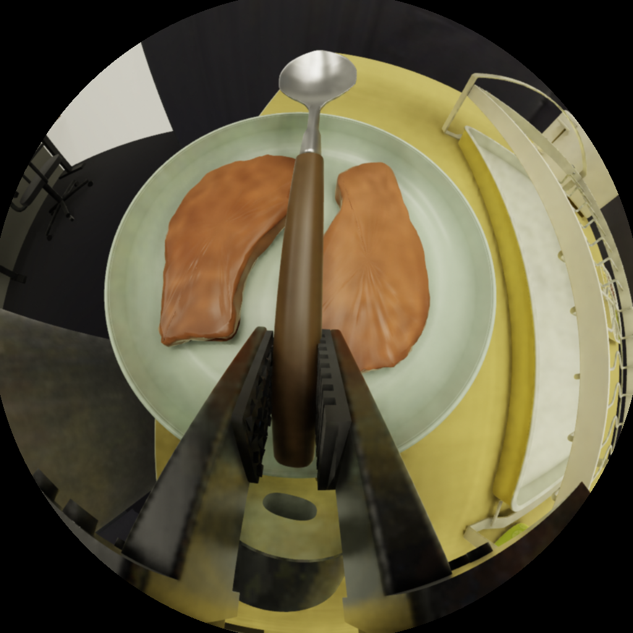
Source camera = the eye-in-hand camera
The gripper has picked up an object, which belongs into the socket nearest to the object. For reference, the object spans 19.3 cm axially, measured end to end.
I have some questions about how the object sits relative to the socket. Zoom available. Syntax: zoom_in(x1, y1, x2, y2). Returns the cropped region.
zoom_in(140, 330, 430, 620)
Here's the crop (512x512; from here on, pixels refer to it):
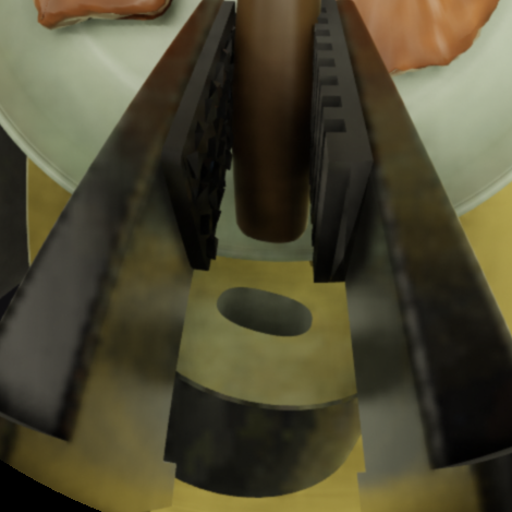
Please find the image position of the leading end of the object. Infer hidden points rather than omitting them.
(271, 233)
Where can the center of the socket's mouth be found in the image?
(265, 310)
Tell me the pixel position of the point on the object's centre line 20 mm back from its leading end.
(273, 139)
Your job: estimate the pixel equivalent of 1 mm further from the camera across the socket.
2.7
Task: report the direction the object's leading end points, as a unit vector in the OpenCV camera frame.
[-0.05, 1.00, -0.02]
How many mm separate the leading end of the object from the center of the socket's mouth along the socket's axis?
16.6 mm
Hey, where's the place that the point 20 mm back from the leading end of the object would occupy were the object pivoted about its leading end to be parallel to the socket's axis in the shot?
(295, 136)
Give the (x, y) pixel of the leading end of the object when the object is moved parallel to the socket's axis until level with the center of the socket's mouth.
(254, 301)
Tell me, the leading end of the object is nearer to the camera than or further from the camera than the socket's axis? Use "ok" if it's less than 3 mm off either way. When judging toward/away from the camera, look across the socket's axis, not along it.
ok
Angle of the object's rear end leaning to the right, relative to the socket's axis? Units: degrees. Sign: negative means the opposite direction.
-10
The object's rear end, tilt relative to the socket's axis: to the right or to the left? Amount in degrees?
10° left
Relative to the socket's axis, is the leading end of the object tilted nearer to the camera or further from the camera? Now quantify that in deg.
13° further
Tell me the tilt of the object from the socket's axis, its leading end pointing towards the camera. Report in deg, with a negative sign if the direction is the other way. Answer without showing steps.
-13
